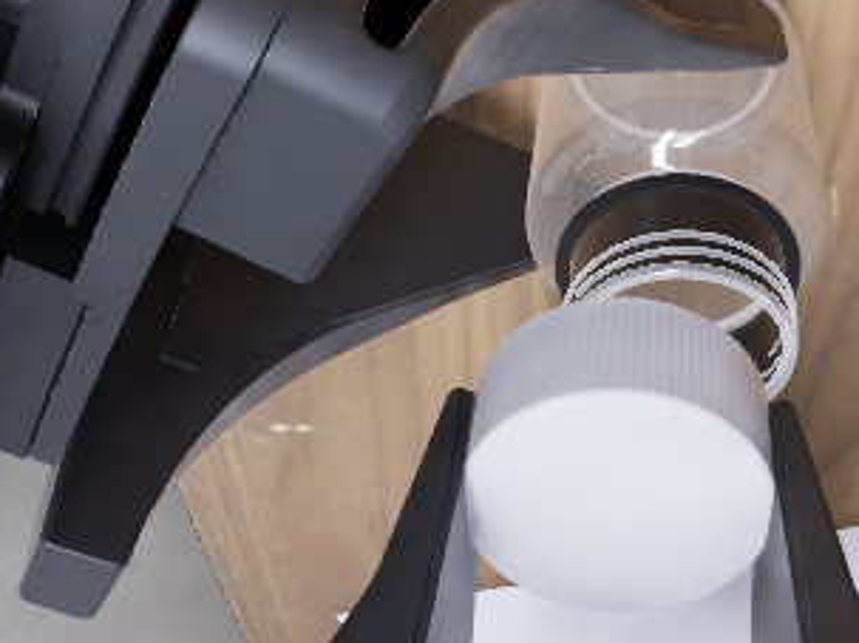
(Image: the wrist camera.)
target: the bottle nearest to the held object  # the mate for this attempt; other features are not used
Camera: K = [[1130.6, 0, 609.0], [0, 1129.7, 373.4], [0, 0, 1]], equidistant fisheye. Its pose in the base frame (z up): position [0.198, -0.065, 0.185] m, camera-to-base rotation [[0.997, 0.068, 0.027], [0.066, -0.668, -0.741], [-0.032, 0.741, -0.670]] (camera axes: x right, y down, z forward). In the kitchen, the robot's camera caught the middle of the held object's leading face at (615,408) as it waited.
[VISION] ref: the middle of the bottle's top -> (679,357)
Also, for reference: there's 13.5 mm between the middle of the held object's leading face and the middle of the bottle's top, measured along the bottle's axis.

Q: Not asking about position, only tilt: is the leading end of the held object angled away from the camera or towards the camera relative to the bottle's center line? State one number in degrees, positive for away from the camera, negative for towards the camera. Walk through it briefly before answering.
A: Leading end at (615,408)
10 mm back along its center line: (612,463)
If it were straight, that would be at (613,471)
The difference has a component of 7.6 px towards the camera
At about 5.05 px/mm, that's 7.6 / 5.05 = 1.5 mm
Its back end leans asin(1.5 / 10) = 9° that way, so its leading end points away from the camera
So: 9
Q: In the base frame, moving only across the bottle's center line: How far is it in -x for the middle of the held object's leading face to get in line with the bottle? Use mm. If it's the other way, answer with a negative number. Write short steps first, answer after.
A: Move right ≈ 8.3 mm, along [1.00, 0.08, 0.00]
Move away from the camera ≈ 4.8 mm, along [0.08, -1.00, 0.00]
x: 8.3 × 1.0 + 4.8 × 0.08 = 8.7 mm
So: -8.7
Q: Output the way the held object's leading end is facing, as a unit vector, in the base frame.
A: [0.01, -0.15, -0.99]
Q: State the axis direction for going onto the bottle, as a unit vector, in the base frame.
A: [0.00, 0.00, -1.00]
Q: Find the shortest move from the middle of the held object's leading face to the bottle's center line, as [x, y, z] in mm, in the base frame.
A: [8.6, -4.1, 0.0]
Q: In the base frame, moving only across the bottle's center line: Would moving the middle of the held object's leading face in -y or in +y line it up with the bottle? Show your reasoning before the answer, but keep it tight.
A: Move right ≈ 8.3 mm, along [1.00, 0.08, 0.00]
Move away from the camera ≈ 4.8 mm, along [0.08, -1.00, 0.00]
y: 8.3 × 0.08 + 4.8 × -1.0 = -4.1 mm
So: -y
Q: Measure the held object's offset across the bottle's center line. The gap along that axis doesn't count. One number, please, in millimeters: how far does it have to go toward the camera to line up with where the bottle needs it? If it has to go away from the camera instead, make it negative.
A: -4.8 mm
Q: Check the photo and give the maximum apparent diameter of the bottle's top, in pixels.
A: 239
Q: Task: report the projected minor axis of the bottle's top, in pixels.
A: 164
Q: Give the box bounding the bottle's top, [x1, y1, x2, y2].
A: [560, 268, 799, 433]
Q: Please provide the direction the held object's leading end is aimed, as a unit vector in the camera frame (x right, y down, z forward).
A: [0.04, -0.63, 0.77]
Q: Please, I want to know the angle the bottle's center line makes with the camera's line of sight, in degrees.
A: 47
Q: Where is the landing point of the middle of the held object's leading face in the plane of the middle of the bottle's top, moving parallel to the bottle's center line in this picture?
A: (618,332)
